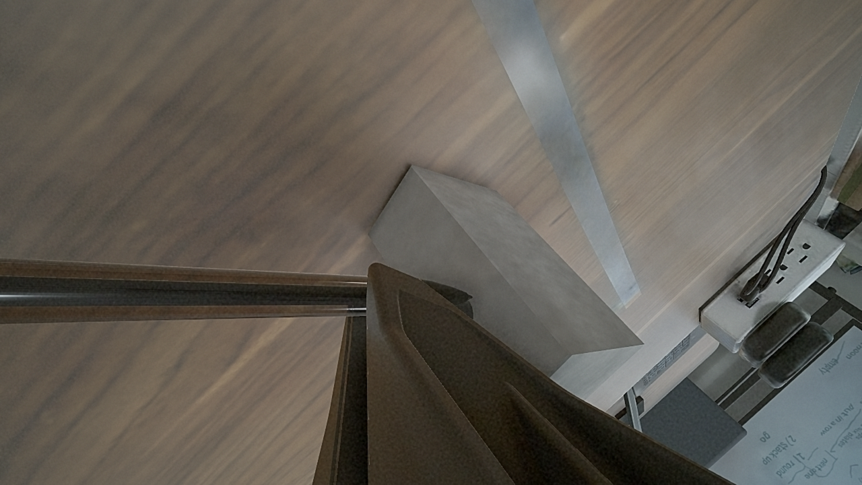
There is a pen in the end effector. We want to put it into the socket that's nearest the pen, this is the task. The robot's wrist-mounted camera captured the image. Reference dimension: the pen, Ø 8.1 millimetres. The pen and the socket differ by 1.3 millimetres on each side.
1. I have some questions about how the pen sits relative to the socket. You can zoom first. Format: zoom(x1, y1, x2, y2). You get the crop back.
zoom(410, 220, 550, 360)
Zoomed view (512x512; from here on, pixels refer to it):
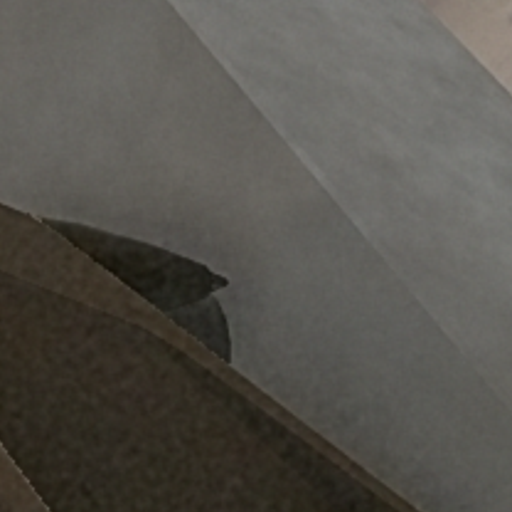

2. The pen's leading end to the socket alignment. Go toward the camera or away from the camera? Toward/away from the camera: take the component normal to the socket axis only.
Away

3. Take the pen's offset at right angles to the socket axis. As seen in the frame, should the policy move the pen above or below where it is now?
Below

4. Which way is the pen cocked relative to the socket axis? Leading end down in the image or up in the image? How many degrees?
Up, 0.6°

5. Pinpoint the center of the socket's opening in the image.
[171, 347]

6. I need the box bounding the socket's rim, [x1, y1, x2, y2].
[115, 272, 230, 424]

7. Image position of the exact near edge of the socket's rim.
[231, 349]

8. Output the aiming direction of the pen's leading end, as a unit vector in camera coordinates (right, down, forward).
[0.70, 0.09, 0.71]

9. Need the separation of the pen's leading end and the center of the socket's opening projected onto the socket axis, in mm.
0.8 mm

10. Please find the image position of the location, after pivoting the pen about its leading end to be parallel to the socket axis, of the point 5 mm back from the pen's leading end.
[179, 280]

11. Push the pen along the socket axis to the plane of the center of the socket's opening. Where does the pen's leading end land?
[231, 282]

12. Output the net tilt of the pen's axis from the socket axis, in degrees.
1.4°
